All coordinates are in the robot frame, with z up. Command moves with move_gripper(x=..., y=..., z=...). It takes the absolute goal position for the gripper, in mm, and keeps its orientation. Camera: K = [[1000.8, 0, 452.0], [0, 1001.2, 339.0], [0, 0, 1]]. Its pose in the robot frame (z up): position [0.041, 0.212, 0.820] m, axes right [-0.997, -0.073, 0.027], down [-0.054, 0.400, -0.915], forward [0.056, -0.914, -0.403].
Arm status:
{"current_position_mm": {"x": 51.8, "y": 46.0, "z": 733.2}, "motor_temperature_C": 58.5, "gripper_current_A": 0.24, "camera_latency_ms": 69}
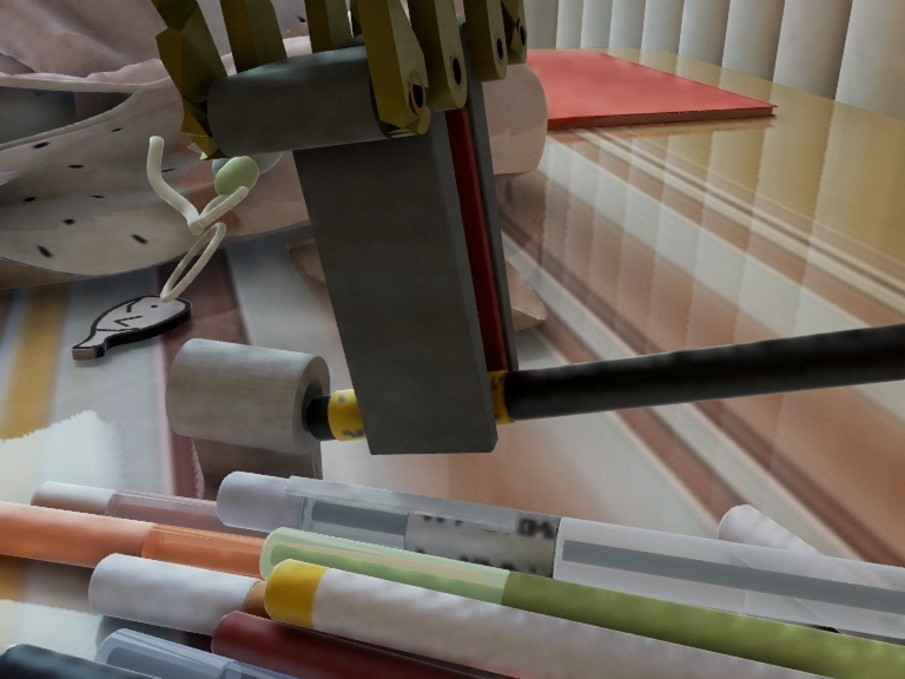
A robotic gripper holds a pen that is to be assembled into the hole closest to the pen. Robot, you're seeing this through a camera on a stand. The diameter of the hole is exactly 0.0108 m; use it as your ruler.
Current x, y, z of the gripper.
{"x": 51.8, "y": 46.0, "z": 733.2}
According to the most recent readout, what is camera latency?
69 ms
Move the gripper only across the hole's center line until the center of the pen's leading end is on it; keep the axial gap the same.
move_gripper(x=51.4, y=43.8, z=735.0)
